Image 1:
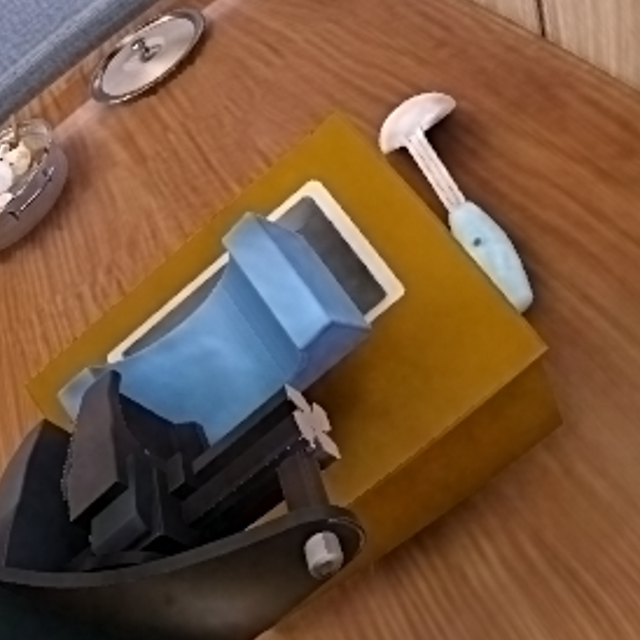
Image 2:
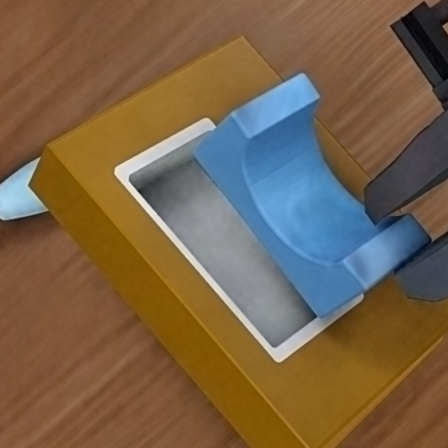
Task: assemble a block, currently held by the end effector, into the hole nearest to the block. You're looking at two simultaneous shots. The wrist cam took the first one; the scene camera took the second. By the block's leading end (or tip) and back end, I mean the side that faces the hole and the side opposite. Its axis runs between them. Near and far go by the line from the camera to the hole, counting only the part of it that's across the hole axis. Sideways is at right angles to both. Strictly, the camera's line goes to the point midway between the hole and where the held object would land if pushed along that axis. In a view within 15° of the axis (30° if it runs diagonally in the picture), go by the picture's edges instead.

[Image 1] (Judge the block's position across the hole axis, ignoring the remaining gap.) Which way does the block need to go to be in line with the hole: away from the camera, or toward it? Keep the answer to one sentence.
It needs to go away from the camera.

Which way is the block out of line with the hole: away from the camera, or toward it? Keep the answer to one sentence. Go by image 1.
It is out of line toward the camera.

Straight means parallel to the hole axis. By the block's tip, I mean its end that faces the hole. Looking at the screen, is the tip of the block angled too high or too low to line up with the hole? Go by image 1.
Too high

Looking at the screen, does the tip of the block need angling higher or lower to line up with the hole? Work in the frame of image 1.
Lower

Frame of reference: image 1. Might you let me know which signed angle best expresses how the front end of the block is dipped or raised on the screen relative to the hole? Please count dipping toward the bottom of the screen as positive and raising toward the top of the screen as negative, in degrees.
-5°

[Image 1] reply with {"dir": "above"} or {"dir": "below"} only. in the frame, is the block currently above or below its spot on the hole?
{"dir": "below"}

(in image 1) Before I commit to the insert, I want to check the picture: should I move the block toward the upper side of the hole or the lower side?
Move it toward the upper side in the picture.

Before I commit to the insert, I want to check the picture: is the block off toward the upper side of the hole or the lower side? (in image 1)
It's off toward the lower side in the picture.

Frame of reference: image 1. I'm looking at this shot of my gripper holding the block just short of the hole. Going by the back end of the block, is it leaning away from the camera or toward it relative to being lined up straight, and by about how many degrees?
Away from the camera, 5°
